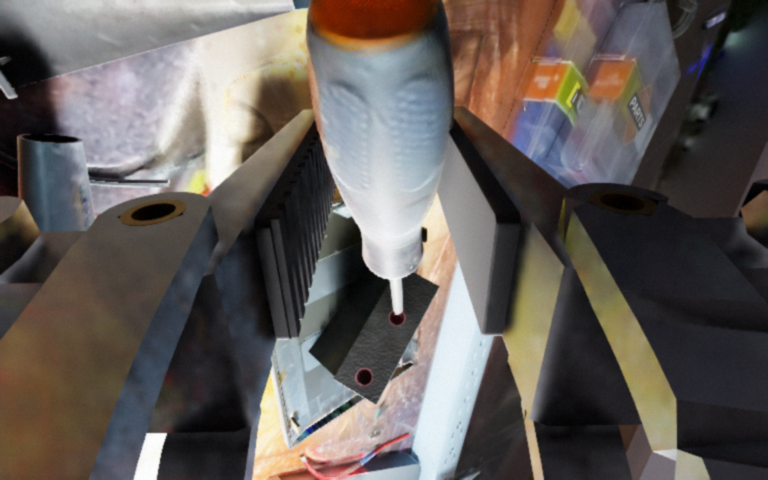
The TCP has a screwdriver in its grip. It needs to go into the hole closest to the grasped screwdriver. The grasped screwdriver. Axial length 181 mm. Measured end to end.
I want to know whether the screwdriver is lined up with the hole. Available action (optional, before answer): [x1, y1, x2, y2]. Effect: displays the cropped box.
[350, 270, 450, 370]
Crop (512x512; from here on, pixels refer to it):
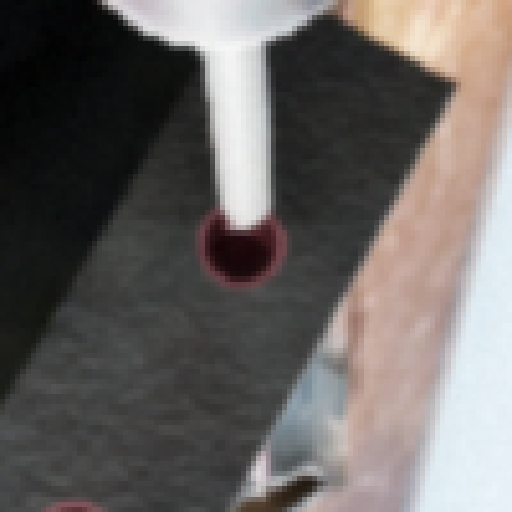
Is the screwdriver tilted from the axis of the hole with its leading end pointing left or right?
right
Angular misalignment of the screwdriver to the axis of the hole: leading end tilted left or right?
right
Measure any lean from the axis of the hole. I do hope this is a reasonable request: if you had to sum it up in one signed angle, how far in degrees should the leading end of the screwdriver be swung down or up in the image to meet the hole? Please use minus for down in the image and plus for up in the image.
+7.6°
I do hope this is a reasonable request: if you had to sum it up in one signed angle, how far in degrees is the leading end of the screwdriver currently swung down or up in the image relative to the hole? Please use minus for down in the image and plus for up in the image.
-7.6°
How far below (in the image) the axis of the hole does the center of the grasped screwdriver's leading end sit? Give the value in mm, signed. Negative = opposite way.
-2.2
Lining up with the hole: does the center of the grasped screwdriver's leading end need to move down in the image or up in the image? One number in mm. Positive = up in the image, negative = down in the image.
-2.2
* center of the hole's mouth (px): [241, 244]
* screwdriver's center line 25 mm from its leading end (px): [244, 147]
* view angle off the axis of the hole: 8.8°
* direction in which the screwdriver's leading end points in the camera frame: [0.04, 0.45, 0.89]
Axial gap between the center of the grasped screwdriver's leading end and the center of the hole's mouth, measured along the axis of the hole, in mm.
Hard to tell when looking along the axis: about 0 to 11 mm. A side view would settle it.
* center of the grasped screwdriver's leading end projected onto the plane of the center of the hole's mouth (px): [246, 224]
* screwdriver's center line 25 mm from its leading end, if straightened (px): [260, 180]
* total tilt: 8.3°
